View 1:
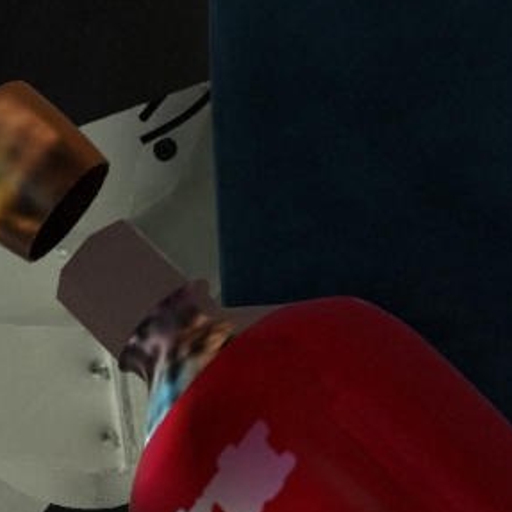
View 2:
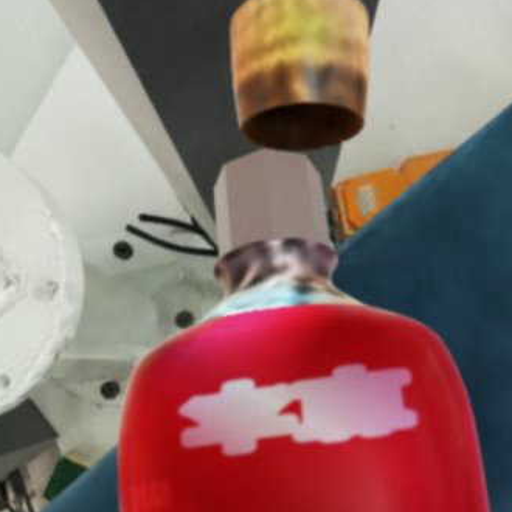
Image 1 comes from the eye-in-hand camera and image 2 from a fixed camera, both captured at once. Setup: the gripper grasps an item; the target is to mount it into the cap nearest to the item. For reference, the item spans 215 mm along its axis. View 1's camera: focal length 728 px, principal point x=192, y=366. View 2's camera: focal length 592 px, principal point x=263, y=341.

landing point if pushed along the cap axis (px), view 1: x=62, y=234
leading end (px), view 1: x=97, y=262
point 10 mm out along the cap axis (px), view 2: x=303, y=172
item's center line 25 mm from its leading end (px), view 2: x=277, y=279
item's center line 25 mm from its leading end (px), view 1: x=172, y=336
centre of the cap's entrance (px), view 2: x=302, y=128
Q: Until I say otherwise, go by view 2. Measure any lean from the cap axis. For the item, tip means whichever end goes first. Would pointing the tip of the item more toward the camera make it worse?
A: No
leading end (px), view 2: x=266, y=182
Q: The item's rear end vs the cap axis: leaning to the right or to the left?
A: right
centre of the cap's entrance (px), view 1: x=68, y=212
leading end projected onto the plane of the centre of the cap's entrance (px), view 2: x=265, y=139
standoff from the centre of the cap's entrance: 10.1 mm
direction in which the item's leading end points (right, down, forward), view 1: [-0.69, -0.68, 0.24]
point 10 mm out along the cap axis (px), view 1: x=105, y=242
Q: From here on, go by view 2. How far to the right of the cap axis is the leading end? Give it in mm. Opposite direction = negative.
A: -8.4
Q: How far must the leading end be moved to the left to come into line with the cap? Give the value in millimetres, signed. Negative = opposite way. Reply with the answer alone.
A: -8.4
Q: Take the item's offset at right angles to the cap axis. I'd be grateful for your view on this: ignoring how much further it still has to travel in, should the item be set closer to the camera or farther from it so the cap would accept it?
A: closer
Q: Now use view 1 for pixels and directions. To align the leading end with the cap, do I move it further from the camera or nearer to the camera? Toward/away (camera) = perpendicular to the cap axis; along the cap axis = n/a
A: nearer
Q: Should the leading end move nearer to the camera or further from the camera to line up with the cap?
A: nearer
